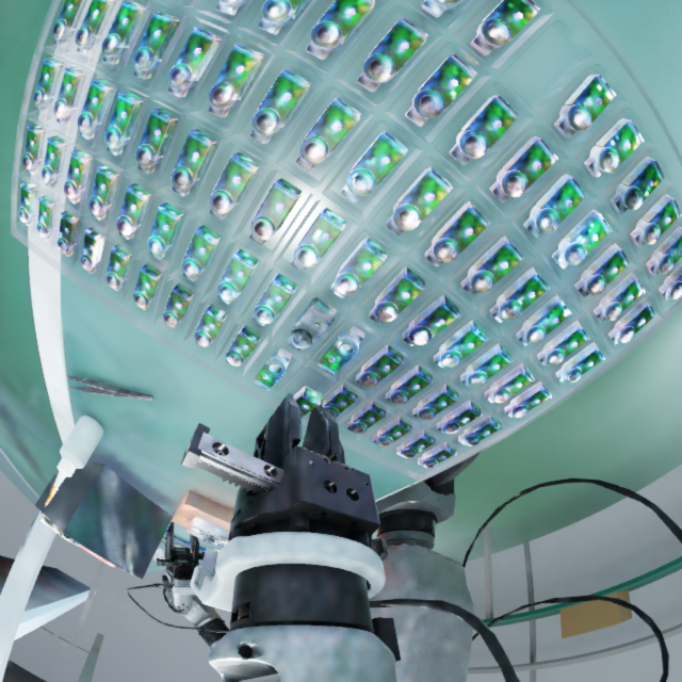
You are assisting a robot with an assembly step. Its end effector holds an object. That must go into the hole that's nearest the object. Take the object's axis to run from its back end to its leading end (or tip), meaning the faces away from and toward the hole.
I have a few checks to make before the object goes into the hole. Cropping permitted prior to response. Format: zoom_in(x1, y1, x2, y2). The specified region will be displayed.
zoom_in(240, 320, 360, 440)
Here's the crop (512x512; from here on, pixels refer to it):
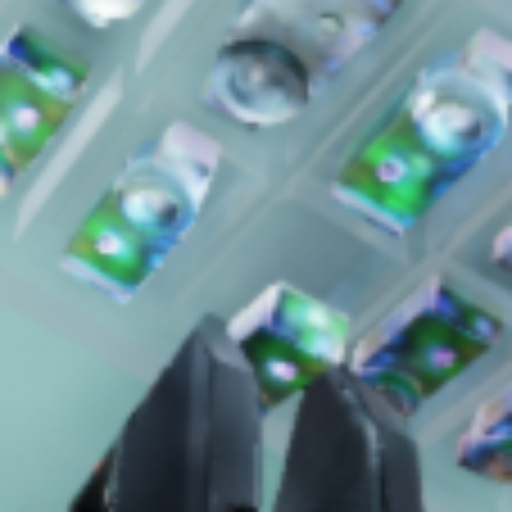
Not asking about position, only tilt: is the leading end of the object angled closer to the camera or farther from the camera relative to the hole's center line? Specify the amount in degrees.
closer, 6.9°
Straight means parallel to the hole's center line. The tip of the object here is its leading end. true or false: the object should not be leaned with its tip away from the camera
false
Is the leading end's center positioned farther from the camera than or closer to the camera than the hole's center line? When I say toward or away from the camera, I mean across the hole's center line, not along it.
farther
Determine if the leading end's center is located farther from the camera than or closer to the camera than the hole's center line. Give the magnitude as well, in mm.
farther, 4.1 mm
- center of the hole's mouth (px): (275, 302)
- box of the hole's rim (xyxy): [154, 193, 411, 395]
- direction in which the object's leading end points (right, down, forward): [0.15, -0.71, 0.68]
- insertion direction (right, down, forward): [0.13, -0.63, 0.77]
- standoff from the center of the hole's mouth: 5.0 mm
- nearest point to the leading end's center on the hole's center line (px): (268, 327)
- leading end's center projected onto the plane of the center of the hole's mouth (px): (269, 318)
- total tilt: 6.9°
